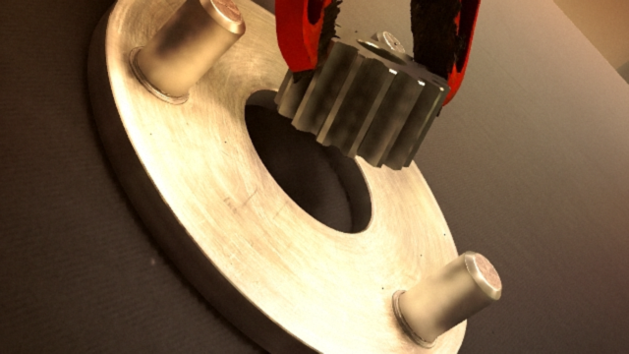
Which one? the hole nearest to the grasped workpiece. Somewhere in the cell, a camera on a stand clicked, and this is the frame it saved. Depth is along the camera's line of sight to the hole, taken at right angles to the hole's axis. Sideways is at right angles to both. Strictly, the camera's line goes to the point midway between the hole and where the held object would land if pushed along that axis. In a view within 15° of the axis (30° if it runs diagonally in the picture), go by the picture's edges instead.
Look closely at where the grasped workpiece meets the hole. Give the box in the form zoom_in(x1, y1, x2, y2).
zoom_in(190, 10, 510, 330)
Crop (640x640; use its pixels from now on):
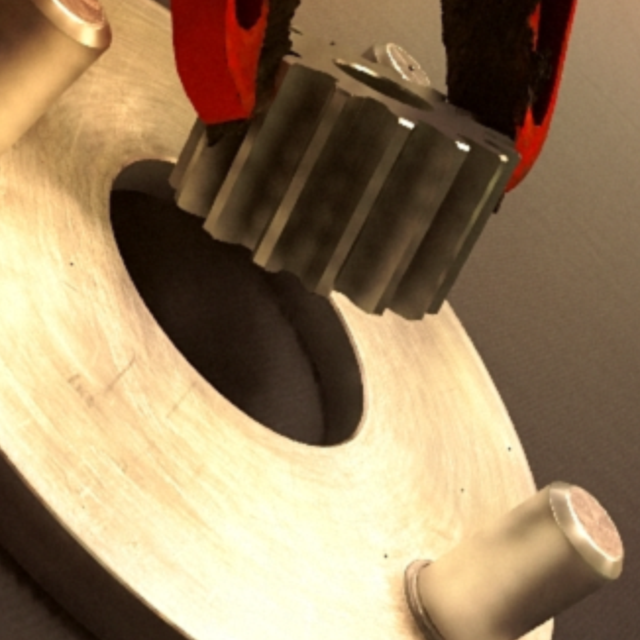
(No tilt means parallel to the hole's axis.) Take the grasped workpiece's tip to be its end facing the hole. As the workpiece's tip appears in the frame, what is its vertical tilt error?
Tip tilted down
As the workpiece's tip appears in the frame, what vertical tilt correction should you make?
Tip tilted up
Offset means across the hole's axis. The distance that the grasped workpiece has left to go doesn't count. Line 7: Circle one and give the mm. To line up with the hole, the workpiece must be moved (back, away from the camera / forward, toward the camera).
Forward, toward the camera, 1.3 mm
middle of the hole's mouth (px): [245, 296]
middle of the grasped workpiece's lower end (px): [303, 245]
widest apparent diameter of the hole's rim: 352 px
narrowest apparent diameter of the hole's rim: 153 px
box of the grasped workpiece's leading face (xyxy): [168, 174, 436, 323]
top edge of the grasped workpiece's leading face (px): [174, 175]
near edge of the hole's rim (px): [179, 351]
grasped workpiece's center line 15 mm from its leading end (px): [350, 151]
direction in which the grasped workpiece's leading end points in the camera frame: [-0.42, 0.85, 0.32]
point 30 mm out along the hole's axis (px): [398, 168]
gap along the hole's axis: 11.6 mm
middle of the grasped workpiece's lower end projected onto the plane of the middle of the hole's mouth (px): [247, 292]
